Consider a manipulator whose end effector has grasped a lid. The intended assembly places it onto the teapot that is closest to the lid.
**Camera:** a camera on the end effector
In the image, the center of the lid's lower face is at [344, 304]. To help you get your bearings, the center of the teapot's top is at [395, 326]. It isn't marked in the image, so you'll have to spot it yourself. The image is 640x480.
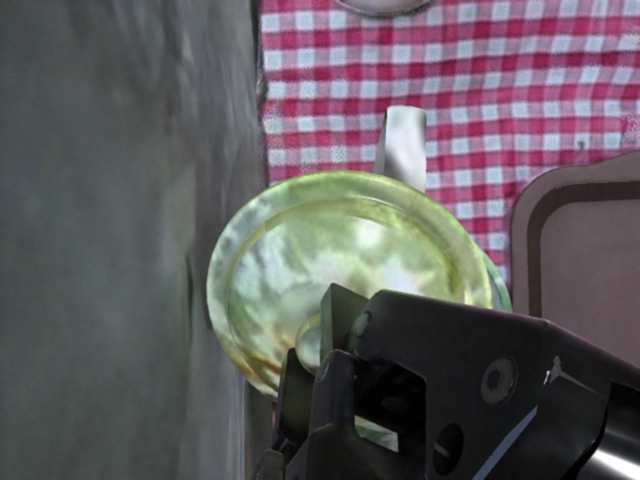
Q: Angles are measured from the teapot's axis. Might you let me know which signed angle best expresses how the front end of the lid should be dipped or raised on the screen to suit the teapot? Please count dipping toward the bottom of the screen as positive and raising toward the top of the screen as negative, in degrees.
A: +18°
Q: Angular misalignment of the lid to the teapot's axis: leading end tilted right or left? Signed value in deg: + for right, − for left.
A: 8
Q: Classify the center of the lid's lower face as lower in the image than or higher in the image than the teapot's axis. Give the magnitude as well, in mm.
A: 13.7 mm higher
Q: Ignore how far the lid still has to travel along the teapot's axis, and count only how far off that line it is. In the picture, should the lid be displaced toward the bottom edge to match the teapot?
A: Yes
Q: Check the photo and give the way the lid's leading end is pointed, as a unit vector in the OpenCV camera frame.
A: [0.16, -0.32, 0.93]
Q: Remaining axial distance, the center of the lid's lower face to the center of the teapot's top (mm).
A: Unclear from nearly end-on: probably 28 to 51 mm. A look from the side would settle it.
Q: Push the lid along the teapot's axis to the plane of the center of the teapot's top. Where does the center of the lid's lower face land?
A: [342, 293]
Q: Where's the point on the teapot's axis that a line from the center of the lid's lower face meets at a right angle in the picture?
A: [407, 344]
